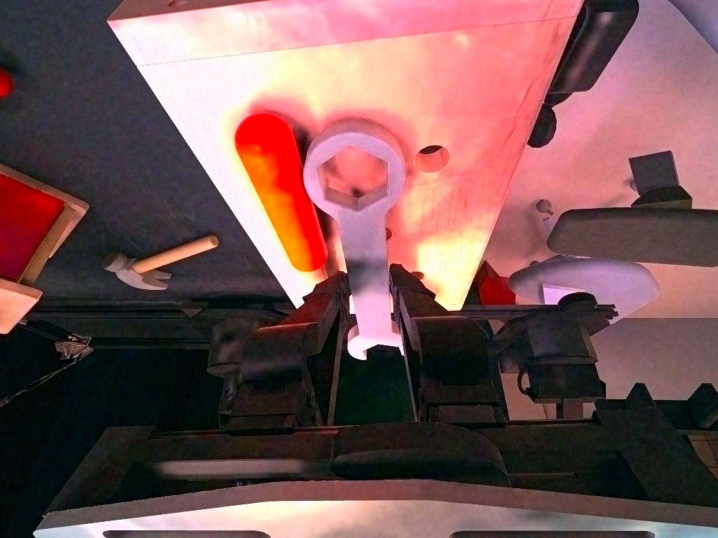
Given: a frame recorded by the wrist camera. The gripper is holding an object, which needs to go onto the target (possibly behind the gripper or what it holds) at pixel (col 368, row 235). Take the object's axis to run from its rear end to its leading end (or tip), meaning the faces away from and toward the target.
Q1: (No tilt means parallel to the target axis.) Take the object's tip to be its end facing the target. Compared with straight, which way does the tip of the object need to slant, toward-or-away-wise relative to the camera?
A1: Toward the camera

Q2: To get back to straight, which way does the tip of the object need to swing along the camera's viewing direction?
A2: Toward the camera

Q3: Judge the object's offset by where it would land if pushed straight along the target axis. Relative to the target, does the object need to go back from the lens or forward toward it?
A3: Forward toward the lens, 11.4 mm.
